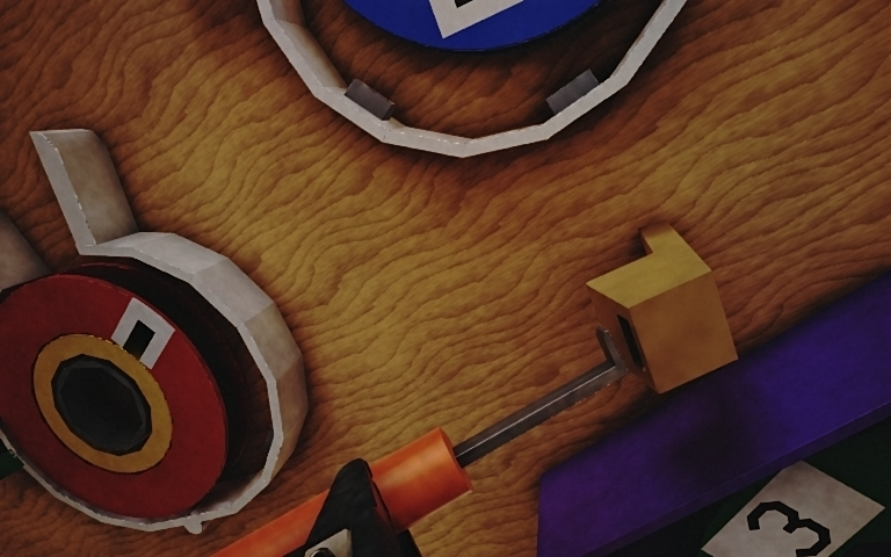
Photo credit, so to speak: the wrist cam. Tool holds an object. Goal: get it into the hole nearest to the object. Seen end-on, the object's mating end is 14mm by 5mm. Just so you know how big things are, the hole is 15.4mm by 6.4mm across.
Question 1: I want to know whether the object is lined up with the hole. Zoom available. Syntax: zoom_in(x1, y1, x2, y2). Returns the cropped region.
zoom_in(420, 220, 680, 480)
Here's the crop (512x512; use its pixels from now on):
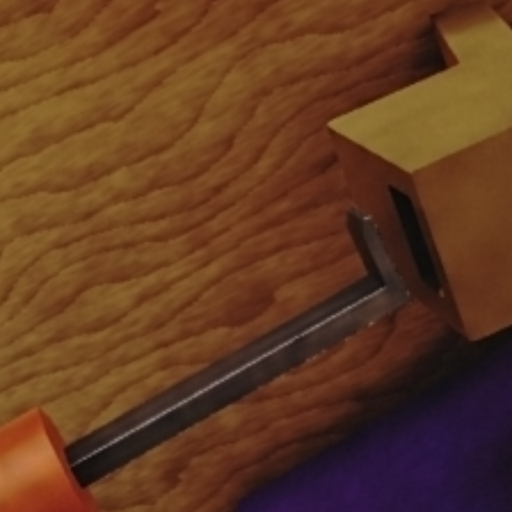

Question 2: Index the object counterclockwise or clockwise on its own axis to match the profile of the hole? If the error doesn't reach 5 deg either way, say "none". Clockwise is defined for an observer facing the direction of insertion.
none

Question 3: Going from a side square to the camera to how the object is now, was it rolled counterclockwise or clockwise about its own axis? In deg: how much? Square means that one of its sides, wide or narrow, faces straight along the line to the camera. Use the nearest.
Clockwise, 30 deg

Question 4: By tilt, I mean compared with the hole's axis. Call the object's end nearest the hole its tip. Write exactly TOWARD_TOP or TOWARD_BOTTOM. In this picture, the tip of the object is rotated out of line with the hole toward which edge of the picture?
TOWARD_TOP
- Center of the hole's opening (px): (416, 240)
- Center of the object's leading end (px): (384, 252)
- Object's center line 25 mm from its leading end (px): (221, 345)
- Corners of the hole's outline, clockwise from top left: (387, 184), (409, 197), (445, 298), (422, 281)
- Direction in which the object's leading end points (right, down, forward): [0.87, -0.48, 0.04]

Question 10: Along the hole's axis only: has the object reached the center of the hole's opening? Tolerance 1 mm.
No
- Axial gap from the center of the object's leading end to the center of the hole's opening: 5 mm
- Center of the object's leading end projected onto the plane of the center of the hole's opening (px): (418, 237)
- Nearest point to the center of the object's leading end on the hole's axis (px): (382, 255)
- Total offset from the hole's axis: 2 mm
